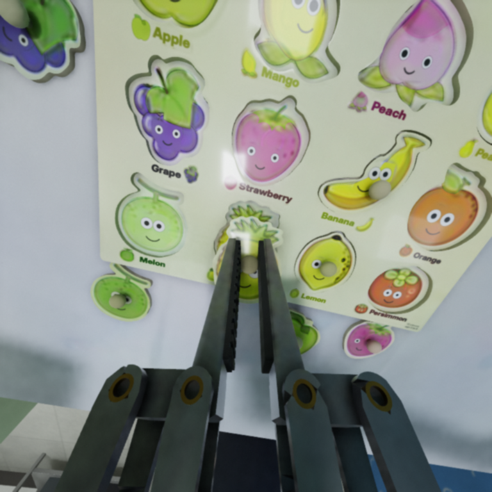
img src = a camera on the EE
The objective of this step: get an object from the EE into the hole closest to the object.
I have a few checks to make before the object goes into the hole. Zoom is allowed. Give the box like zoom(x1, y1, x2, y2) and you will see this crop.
zoom(150, 150, 340, 340)
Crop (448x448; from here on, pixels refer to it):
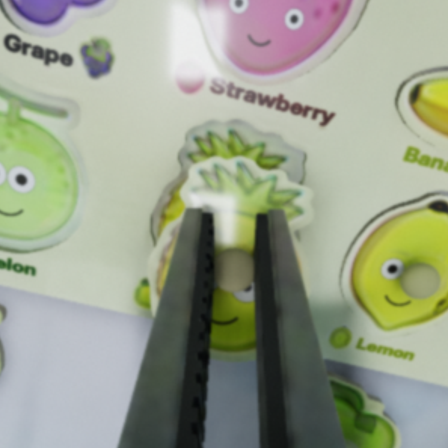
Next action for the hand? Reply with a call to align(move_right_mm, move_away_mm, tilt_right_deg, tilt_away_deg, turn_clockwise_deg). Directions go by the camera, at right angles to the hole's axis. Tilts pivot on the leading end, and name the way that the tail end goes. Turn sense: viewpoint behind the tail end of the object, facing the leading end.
align(-0.2, -9.1, 0, 13, 0)
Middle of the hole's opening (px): (230, 217)
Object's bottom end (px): (232, 259)
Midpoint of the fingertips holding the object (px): (234, 244)
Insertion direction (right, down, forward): [0.00, -0.32, 0.95]
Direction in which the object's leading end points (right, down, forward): [0.01, -0.09, 1.00]
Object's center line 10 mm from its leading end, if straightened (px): (233, 273)
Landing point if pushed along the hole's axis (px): (231, 242)
